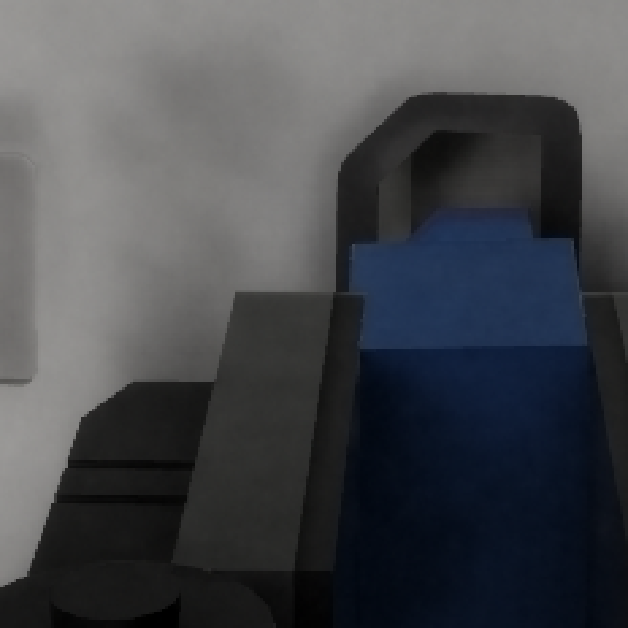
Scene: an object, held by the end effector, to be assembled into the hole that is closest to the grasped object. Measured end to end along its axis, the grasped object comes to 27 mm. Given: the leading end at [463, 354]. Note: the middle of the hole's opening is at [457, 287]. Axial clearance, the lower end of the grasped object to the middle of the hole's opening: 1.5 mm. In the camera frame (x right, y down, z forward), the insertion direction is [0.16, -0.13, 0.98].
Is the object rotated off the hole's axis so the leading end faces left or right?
left
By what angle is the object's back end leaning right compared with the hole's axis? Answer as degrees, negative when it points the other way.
10
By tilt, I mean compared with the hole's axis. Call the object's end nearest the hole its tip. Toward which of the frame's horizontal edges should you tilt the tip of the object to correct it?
Toward the bottom edge
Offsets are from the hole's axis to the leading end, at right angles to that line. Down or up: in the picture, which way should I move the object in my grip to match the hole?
up
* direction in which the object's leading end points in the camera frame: [-0.01, -0.22, 0.98]
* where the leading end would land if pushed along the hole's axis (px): [467, 348]
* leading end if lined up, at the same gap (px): [452, 293]
